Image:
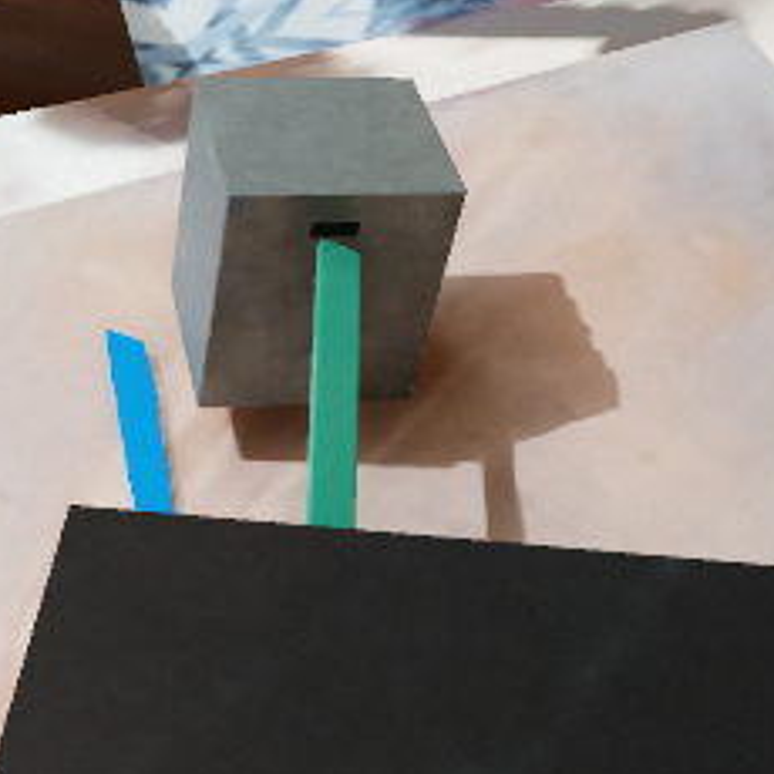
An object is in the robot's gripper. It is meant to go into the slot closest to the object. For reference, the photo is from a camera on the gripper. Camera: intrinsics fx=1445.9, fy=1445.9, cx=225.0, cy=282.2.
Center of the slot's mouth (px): (335, 229)
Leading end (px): (338, 248)
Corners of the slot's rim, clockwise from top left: (312, 222), (360, 222), (357, 236), (309, 237)
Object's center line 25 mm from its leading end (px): (336, 332)
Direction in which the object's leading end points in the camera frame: [0.08, -0.66, 0.75]
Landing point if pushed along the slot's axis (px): (334, 236)
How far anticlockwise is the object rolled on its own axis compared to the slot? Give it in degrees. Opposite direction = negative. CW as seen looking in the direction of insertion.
-15
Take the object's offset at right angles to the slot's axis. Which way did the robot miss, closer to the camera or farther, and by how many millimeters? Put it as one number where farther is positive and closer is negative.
+2 mm
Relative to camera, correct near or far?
Near
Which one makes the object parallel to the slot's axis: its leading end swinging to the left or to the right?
Left
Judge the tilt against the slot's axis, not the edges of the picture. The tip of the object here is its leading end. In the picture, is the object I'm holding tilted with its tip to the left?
No
